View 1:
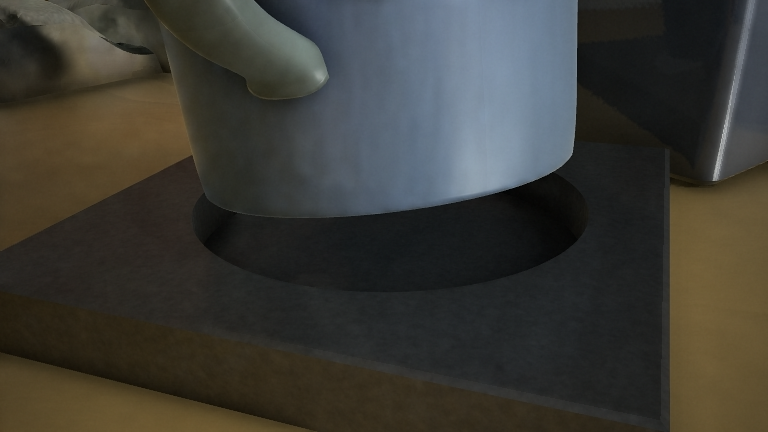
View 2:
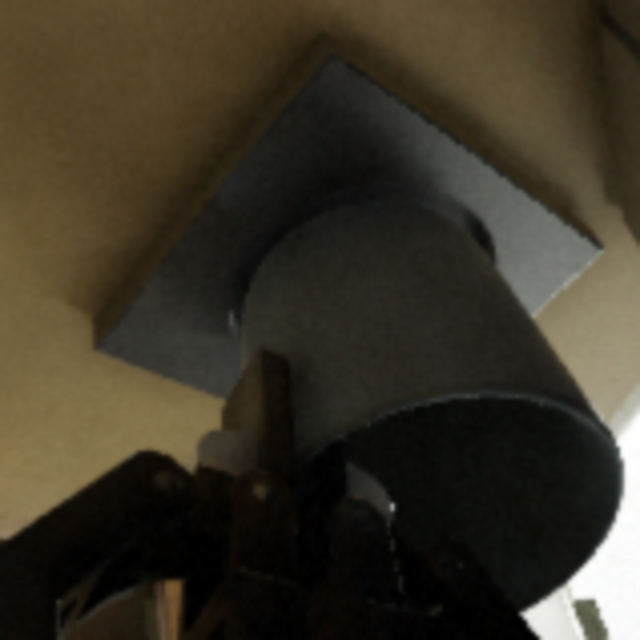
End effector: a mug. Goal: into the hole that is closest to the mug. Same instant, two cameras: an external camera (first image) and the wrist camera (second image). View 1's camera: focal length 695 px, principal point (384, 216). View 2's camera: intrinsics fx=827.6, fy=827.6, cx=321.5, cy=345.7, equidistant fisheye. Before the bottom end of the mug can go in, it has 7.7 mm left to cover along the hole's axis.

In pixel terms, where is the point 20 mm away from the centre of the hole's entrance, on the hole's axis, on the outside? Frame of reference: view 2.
(382, 342)
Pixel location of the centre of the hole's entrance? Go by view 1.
(389, 197)
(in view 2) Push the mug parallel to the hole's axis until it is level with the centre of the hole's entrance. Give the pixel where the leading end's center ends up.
(365, 298)
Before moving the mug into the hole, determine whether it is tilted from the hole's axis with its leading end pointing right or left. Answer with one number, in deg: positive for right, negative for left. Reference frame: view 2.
1
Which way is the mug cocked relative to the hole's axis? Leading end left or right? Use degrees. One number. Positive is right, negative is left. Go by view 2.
1
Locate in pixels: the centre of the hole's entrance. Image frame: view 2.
(367, 297)
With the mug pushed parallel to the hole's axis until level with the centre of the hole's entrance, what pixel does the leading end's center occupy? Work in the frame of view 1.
(388, 198)
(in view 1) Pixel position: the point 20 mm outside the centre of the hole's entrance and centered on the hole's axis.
(387, 109)
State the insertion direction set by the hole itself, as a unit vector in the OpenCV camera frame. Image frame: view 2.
[-0.19, -0.70, 0.69]
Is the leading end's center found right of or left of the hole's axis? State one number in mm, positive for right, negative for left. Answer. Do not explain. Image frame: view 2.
-0.5
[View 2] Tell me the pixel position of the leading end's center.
(371, 315)
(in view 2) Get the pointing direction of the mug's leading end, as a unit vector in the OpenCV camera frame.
[-0.14, -0.59, 0.79]
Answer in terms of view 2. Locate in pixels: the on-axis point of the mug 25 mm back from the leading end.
(388, 365)
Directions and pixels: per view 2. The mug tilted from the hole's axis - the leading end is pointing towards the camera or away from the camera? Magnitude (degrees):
9 deg away
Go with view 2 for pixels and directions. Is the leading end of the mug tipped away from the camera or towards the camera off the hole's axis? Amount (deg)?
9 deg away
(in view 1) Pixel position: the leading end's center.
(387, 165)
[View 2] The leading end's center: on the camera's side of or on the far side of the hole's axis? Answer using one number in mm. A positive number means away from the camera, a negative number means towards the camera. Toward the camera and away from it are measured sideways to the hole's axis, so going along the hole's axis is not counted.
0.3
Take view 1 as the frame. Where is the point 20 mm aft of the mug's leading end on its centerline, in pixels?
(376, 72)
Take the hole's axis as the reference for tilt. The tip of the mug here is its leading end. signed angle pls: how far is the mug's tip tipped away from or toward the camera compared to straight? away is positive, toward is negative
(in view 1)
-7°
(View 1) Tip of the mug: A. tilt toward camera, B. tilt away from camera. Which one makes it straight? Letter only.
B
